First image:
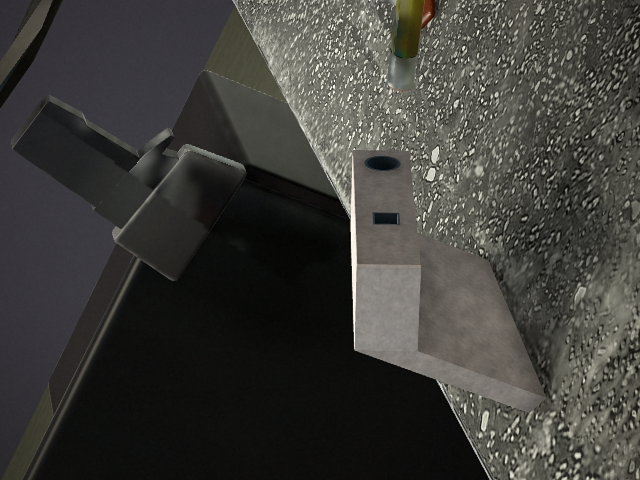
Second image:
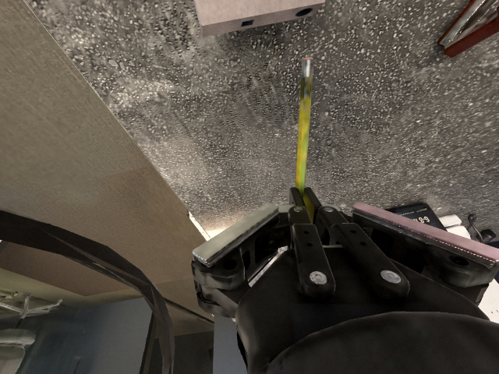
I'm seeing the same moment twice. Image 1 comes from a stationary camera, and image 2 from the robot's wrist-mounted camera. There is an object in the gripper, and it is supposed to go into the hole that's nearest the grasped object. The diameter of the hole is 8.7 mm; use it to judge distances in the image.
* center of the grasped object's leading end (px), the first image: (399,87)
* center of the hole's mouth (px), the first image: (382,163)
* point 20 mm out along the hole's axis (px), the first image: (384,97)
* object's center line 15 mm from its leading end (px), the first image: (405,40)
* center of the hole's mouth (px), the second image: (303,12)
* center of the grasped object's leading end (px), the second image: (307,57)
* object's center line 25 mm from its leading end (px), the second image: (304,99)
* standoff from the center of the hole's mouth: 22.7 mm
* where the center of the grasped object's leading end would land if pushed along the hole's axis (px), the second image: (303,15)
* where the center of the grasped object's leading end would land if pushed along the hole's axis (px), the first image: (397,161)
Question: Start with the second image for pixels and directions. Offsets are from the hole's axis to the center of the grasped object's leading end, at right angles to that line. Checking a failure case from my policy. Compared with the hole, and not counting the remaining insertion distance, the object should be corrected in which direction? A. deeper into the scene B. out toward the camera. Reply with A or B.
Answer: B
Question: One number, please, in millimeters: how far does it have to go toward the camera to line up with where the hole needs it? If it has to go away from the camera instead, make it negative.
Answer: +4.4 mm
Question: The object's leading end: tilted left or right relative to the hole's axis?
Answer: right
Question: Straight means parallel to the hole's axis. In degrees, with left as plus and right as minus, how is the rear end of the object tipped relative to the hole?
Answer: +10°
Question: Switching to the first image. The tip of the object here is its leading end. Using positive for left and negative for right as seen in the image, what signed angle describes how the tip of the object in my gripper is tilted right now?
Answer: 4°
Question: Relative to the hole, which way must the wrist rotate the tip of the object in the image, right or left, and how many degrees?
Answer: Right, 4 degrees
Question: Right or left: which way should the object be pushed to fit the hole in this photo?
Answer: It should be pushed to the left.
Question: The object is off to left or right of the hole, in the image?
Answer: Right
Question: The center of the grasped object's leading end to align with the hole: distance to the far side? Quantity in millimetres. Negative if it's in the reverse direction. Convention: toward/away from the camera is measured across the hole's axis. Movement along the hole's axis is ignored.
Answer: -1.5
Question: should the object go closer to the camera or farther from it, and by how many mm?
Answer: closer to the camera, 1.5 mm
